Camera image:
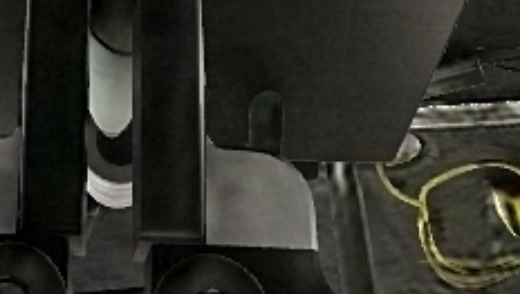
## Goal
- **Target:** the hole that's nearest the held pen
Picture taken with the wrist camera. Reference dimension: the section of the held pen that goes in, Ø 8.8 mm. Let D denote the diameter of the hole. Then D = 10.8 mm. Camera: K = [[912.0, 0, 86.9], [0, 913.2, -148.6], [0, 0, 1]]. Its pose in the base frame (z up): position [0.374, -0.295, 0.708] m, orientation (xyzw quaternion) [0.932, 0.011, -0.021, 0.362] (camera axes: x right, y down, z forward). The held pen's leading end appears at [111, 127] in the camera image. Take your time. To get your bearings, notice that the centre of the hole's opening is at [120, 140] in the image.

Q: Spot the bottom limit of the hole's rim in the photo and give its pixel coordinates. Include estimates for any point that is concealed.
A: [120, 166]
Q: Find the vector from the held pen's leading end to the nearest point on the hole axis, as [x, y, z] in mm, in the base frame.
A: [2.2, 0.8, -2.3]
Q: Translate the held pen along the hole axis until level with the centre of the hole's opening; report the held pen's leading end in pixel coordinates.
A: [110, 151]
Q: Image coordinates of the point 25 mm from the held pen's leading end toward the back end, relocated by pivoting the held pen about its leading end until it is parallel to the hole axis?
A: [113, 96]
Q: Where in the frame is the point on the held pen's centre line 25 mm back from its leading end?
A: [113, 85]
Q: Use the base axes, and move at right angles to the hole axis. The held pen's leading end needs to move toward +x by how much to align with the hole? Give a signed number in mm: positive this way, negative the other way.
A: 2.2
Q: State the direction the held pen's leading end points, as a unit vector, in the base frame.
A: [0.00, -0.97, -0.26]
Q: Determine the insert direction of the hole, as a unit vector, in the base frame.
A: [0.00, -0.95, -0.33]
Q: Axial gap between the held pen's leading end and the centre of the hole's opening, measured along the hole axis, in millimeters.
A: Unclear from nearly end-on: about 10 to 32 mm. A side view would help.
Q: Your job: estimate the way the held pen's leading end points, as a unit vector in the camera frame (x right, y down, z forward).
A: [0.01, 0.54, 0.84]
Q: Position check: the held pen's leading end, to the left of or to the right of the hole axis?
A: Left
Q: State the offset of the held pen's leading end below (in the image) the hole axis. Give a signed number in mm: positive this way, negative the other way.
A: 2.3
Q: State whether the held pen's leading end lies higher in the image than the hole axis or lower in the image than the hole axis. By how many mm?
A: Lower, 2.3 mm
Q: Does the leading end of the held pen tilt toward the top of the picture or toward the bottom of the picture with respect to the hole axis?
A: Down
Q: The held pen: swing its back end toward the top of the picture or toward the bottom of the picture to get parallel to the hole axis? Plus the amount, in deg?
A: Down, 4°
